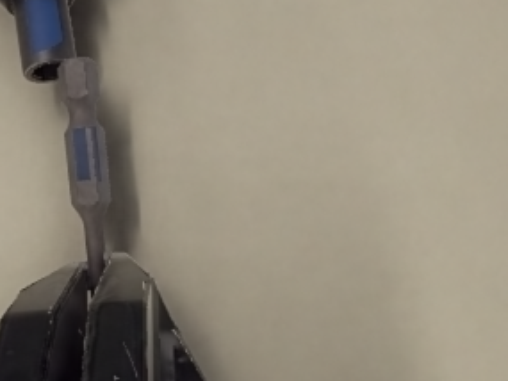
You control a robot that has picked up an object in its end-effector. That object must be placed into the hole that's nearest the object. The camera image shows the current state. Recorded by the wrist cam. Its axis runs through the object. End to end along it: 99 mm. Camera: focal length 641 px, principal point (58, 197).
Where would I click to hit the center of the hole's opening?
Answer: (50, 72)

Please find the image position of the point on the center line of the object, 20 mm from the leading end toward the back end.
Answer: (88, 172)

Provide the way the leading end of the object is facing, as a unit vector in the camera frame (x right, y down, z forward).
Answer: [-0.10, -0.99, 0.02]

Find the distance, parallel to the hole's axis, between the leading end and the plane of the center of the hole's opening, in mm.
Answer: 1 mm

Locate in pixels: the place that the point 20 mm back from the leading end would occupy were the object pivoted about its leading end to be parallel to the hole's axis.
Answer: (94, 168)

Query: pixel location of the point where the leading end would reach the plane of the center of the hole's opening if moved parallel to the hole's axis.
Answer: (75, 56)

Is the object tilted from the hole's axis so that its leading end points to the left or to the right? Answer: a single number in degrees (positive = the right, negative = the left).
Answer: 3

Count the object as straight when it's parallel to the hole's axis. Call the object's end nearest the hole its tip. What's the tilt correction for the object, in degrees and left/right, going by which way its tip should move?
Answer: 3° left

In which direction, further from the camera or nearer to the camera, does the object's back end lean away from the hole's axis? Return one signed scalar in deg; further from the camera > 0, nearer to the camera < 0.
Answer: 11

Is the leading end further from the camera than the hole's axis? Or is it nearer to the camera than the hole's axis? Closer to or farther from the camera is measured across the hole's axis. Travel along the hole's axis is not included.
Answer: nearer

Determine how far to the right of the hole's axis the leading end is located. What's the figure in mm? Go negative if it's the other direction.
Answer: 5

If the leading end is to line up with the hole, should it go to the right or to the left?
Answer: left
